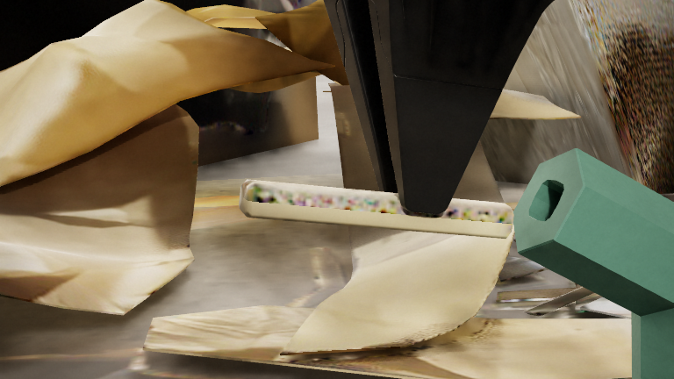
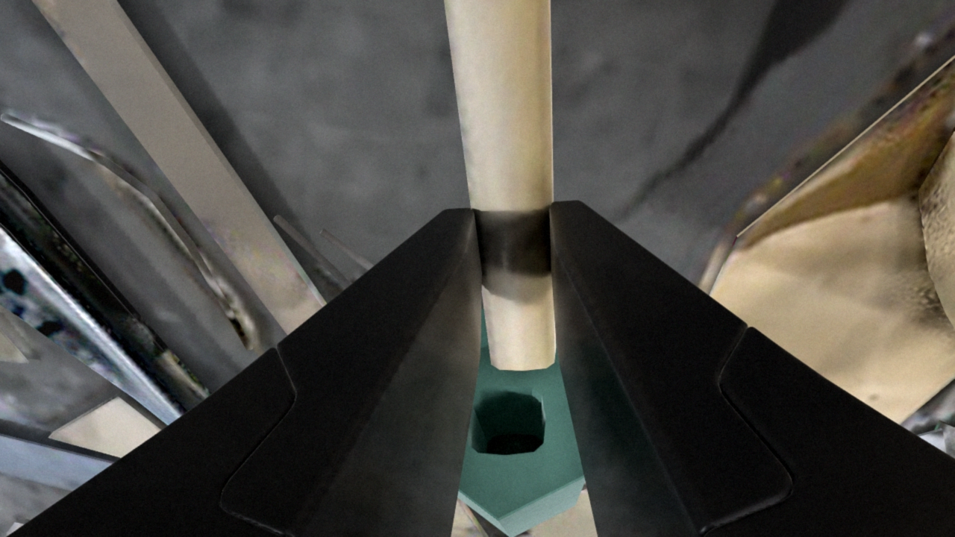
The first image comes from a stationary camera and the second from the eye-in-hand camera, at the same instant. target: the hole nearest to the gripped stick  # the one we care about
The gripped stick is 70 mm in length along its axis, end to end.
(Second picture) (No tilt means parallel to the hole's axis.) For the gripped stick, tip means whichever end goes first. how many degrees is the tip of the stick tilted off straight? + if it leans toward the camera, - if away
+20°
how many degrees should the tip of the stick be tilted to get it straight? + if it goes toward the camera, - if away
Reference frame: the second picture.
-20°
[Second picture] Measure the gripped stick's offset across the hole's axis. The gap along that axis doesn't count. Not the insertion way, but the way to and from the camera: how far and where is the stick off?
8.8 mm too far from the camera
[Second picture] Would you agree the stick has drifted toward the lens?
No
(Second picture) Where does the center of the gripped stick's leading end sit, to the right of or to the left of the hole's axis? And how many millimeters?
4.5 mm right
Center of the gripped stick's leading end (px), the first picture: [506, 220]
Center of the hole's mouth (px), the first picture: [546, 200]
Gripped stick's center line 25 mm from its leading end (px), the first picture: [417, 213]
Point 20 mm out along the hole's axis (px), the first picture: [483, 166]
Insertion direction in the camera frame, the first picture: [0.84, 0.43, 0.33]
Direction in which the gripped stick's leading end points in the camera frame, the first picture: [0.94, 0.09, 0.32]
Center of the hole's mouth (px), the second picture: [505, 419]
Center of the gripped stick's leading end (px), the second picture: [522, 353]
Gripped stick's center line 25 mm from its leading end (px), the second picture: [514, 235]
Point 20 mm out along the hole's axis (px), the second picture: [497, 384]
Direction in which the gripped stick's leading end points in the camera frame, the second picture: [0.10, 0.74, 0.67]
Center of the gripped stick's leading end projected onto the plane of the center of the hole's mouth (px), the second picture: [523, 365]
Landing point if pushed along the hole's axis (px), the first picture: [524, 230]
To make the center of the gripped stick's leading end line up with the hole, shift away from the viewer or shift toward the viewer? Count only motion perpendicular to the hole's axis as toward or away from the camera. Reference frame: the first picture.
Toward
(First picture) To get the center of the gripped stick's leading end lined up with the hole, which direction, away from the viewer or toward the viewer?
Toward
